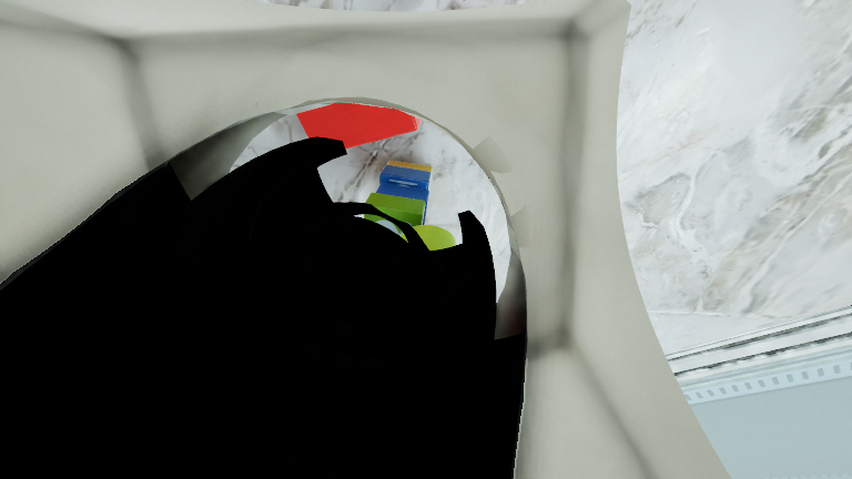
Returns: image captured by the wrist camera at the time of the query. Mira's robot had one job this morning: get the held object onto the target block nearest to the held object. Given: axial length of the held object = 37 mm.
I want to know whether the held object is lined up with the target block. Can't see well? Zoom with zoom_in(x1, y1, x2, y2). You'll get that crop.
zoom_in(330, 100, 560, 330)
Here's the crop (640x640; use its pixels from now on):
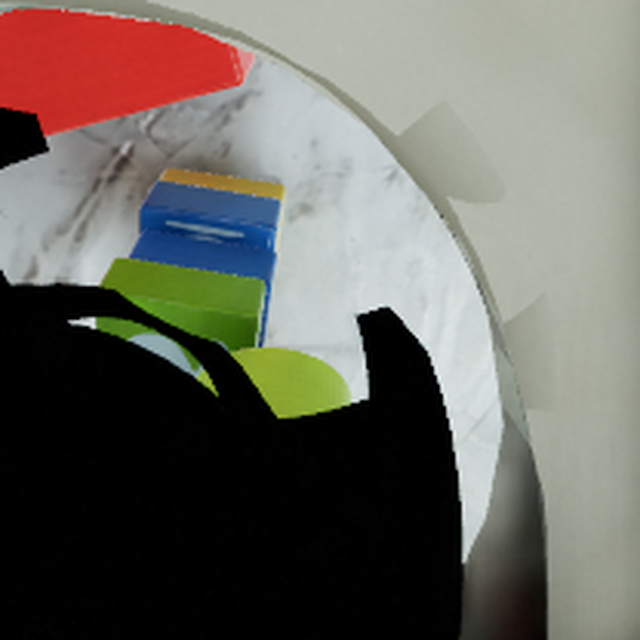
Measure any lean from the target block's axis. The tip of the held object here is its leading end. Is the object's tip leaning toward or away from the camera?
It's leaning toward the camera.
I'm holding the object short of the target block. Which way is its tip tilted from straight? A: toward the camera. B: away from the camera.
A
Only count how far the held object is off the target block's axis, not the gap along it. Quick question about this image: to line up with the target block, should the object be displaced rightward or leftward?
It should be displaced leftward.
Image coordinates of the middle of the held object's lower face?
(270, 400)
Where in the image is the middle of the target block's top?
(172, 371)
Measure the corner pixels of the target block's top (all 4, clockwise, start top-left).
(92, 291), (257, 315), (243, 442), (98, 420)
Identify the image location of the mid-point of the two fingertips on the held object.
(269, 455)
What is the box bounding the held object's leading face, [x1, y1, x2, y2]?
[189, 343, 351, 448]
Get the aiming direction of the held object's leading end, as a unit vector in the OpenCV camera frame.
[0.03, -0.76, 0.65]
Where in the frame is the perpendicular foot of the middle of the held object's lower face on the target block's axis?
(166, 389)
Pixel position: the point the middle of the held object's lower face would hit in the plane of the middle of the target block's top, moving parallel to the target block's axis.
(273, 382)
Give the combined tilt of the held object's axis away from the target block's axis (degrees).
13 deg
